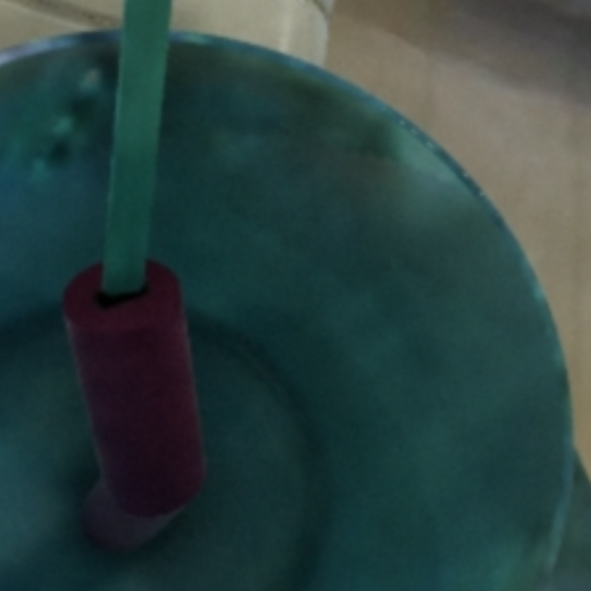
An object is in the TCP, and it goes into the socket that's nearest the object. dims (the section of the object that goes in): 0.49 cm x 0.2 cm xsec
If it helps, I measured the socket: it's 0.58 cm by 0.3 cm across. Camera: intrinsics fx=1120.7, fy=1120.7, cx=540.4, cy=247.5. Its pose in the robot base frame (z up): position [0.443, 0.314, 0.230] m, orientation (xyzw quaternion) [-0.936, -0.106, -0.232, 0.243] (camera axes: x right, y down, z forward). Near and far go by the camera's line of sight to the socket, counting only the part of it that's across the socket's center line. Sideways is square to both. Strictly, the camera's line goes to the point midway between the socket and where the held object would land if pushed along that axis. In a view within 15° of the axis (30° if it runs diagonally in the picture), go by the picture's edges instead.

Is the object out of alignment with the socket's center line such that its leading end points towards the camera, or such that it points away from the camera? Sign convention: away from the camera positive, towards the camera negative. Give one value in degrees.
-7

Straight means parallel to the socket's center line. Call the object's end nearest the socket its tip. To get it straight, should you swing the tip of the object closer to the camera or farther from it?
farther

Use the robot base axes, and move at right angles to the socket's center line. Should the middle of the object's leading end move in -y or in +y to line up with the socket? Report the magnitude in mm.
0 mm

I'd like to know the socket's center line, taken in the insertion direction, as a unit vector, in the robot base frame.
[0.39, -0.34, -0.86]

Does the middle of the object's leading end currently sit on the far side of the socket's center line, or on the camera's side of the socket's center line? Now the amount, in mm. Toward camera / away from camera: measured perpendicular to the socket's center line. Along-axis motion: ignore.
0 mm

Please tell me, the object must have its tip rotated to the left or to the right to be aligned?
To the right.

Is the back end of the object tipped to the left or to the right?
right

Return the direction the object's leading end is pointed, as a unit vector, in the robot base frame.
[0.23, -0.51, -0.83]
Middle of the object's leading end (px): [122, 290]
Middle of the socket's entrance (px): [121, 293]
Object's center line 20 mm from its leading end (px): [134, 144]
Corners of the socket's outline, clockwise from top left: [93, 295], [140, 278], [149, 292], [103, 309]
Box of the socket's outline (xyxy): [93, 278, 149, 309]
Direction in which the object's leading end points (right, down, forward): [-0.24, 0.85, 0.47]

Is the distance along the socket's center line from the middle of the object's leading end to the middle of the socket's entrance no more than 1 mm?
Yes
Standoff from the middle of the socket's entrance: 1 mm
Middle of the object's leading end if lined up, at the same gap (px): [121, 289]
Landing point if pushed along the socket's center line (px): [123, 294]
